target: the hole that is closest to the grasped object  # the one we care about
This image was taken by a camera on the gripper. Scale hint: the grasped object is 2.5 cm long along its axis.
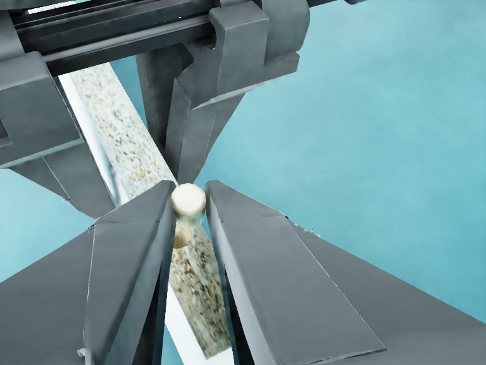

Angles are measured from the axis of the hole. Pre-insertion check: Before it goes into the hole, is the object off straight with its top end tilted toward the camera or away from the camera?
Its top end is tilted 24.0° toward the camera.
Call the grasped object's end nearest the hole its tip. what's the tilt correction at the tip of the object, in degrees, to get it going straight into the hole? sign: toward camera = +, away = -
+24.0°
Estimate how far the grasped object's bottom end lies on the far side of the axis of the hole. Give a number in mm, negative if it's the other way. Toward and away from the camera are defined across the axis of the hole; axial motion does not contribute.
0.5
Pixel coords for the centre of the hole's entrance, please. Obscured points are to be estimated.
(177, 235)
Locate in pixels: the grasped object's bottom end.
(189, 216)
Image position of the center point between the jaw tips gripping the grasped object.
(189, 186)
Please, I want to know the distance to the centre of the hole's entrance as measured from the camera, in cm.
13.6 cm
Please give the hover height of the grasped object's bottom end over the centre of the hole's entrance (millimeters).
8.7 mm
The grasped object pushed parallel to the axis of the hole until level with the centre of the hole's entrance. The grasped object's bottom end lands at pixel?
(190, 233)
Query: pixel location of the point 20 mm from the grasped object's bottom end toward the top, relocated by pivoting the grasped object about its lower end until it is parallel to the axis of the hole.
(187, 169)
